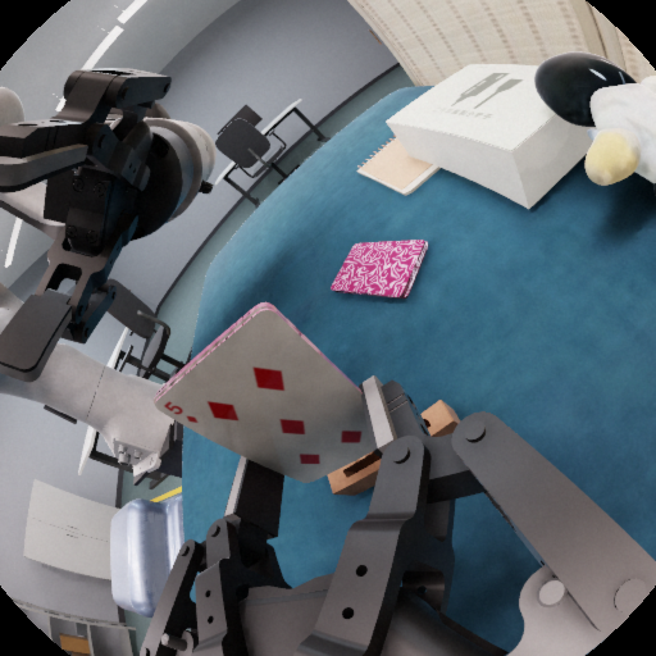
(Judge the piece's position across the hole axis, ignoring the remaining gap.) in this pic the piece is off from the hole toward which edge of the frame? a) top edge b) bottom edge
b

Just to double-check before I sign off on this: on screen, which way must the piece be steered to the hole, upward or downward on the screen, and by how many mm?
Upward, 7.7 mm

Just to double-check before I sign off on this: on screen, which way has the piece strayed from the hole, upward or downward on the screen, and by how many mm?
Downward, 7.7 mm

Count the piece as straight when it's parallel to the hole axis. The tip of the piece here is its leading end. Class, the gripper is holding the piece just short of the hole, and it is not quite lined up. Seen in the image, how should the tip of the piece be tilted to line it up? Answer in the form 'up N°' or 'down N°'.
up 10°

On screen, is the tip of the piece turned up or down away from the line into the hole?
down

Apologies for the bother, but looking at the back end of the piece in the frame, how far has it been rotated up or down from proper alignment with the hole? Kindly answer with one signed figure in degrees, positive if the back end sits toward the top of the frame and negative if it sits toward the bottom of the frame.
+10°

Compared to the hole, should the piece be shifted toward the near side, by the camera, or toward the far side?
Toward the near side, 1.6 mm.
